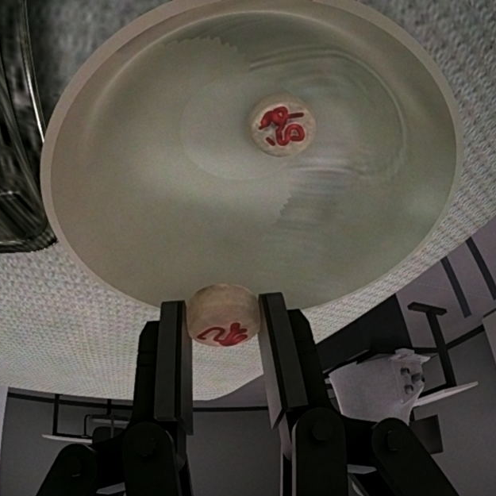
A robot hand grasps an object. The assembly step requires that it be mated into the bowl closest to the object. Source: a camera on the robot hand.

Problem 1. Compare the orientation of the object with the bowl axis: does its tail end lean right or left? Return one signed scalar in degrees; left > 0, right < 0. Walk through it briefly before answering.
Leading end at [222, 304]
10 mm back along its center line: [224, 329]
If it were straight, that would be at [224, 331]
The difference has a component of 0.4 px right
At about 3.09 px/mm, that's 0.4 / 3.09 = 0.1 mm
Its tail end leans asin(0.1 / 10) = 1° that way, so its leading end points left
=> -1

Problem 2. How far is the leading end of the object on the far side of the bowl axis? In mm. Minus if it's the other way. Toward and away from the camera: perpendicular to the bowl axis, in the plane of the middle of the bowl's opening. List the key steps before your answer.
Leading end at [222, 304], bowl at [268, 226]
Gap along the axis ≈ 7.7 mm
Pushed straight in, it lands at [220, 284]
Its miss has a component of 51.6 px away from the camera
Scale that way ≈ 1.91 px/mm
Offset = 51.6 / 1.91 = 27.0 mm
=> 27.0

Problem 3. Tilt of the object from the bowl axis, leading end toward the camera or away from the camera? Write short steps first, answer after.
If it were straight, the object would be seen about 62° from end-on
It's seen about 54° from end-on
Its tail end leans 62 - 54 = 8° toward the camera, so its leading end points away from the camera
=> away

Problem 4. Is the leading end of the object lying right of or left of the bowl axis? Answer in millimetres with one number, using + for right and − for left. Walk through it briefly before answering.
Leading end at [222, 304], bowl at [268, 226]
Gap along the axis ≈ 7.7 mm
Pushed straight in, it lands at [220, 284]
Its miss has a component of 55.0 px left
Scale that way ≈ 3.21 px/mm
Offset = 55.0 / 3.21 = 17.1 mm
=> -17.1

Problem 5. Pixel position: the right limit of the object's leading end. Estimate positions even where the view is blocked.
[257, 299]

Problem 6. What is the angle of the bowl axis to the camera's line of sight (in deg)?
48°

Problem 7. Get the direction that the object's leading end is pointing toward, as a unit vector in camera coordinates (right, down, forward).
[-0.05, -0.81, 0.58]

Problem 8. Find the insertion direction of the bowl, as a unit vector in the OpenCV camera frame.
[-0.06, -0.88, 0.47]
